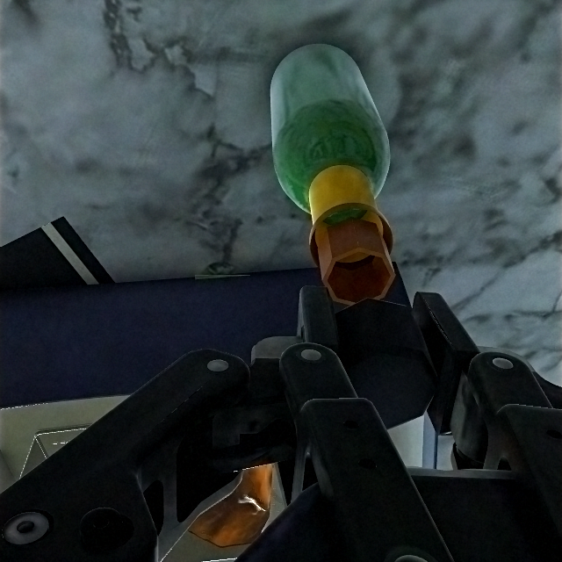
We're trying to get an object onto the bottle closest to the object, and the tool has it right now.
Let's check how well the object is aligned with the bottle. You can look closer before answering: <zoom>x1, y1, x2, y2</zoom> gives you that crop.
<zoom>190, 170, 470, 450</zoom>
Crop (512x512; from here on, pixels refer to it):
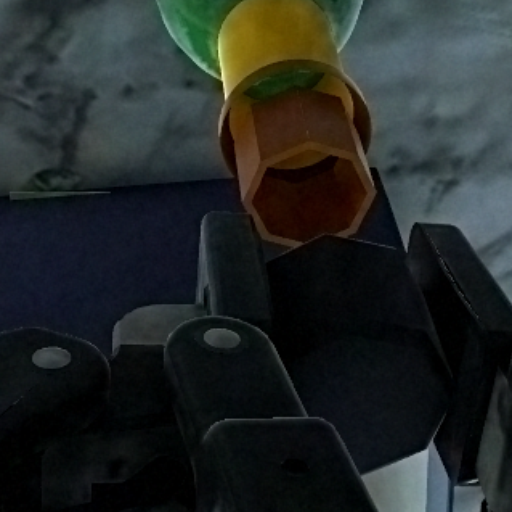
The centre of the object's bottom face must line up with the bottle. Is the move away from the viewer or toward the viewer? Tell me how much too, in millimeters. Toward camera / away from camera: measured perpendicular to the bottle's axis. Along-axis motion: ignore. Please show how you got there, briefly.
Leading end at (330,306), bottle at (309,198)
Gap along the axis ≈ 28.3 mm
Pushed straight on, it lands at (305,193)
Its miss has a component of 5.1 px toward the viewer
Scale that way ≈ 4.96 px/mm
Offset = 5.1 / 4.96 = 1.0 mm
Answer: 1.0 mm away
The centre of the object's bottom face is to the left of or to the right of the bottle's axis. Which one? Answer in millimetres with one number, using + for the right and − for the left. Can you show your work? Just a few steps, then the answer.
Leading end at (330,306), bottle at (309,198)
Gap along the axis ≈ 28.3 mm
Pushed straight on, it lands at (305,193)
Its miss has a component of 3.4 px to the left
Scale that way ≈ 6.14 px/mm
Offset = 3.4 / 6.14 = 0.6 mm
Answer: -0.6
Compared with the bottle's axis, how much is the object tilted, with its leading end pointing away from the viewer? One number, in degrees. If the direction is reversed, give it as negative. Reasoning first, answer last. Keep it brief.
If it were straight, the object would be seen about 41° from end-on
It's seen about 38° from end-on
Its tail end leans 41 - 38 = 3° toward the viewer, so its leading end points away from the viewer
Answer: 3
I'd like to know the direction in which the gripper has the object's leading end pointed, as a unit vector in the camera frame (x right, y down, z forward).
[-0.02, -0.52, 0.85]
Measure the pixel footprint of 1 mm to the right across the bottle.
6.1
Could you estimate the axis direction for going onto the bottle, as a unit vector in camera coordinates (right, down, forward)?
[-0.03, -0.58, 0.82]
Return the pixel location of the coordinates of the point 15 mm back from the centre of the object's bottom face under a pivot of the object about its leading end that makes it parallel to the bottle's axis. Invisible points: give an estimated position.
(346,380)
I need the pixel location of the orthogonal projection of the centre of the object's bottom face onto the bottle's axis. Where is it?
(335,311)
